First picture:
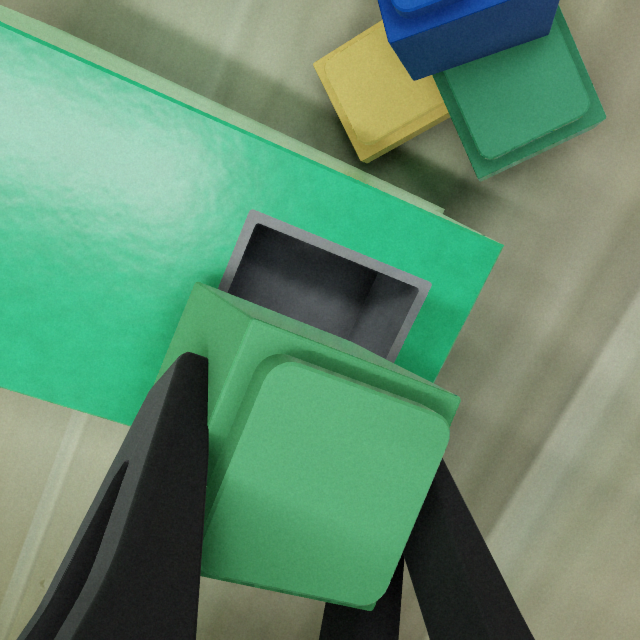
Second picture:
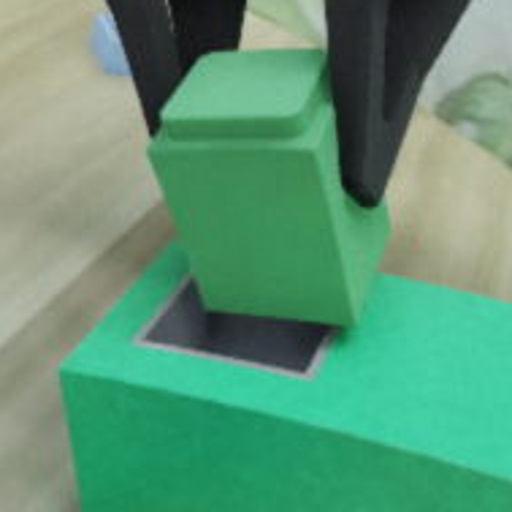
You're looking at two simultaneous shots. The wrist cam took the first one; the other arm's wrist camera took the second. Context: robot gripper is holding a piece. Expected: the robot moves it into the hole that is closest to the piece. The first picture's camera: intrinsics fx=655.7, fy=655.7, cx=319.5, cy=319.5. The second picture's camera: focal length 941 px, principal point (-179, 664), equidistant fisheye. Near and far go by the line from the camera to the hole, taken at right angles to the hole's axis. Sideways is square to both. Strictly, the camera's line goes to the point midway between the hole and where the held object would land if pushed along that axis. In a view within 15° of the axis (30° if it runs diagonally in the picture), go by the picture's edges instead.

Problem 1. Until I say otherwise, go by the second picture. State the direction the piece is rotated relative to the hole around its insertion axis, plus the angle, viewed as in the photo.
clockwise, 2°

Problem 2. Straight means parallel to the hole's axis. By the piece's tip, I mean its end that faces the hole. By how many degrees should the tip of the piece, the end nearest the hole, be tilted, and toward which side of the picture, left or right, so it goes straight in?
11° to the left

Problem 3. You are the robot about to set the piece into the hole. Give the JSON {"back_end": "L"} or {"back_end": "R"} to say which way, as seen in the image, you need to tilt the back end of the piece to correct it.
{"back_end": "R"}

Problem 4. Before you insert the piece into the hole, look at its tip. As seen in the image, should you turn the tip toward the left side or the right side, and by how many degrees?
The left side, 11 degrees

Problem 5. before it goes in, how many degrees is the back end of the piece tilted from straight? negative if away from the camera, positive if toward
+9°

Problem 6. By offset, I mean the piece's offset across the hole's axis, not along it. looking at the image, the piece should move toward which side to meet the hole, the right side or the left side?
the left side

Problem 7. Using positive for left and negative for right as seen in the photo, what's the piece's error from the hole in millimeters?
-11.0 mm

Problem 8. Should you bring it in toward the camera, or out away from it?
In toward the camera

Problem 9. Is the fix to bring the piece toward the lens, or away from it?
Toward the lens, 9.6 mm.
